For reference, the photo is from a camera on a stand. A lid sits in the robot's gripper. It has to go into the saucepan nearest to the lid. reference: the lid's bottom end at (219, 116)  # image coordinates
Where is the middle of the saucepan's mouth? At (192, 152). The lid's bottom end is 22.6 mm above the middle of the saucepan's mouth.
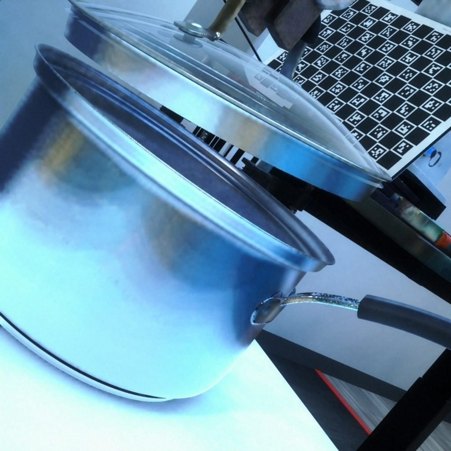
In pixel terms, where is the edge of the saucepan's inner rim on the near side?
(178, 173)
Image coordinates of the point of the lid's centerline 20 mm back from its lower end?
(239, 78)
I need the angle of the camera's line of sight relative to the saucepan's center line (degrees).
84
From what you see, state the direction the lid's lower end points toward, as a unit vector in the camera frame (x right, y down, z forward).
[-0.48, 0.85, 0.23]
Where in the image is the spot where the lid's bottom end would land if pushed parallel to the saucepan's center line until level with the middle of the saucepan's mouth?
(191, 155)
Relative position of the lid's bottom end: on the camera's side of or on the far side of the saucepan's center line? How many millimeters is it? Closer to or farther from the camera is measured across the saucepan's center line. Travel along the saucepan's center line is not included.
Hard to tell from this view: somewhere between 29.0 mm to the camera's side and 9.0 mm to the camera's side. A closer look or another angle would help.
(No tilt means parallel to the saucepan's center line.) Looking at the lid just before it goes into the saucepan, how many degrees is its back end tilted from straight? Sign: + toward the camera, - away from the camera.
+3°
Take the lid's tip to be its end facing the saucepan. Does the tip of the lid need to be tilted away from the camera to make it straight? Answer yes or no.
no
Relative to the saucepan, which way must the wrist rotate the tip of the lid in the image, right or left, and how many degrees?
Left, 7 degrees
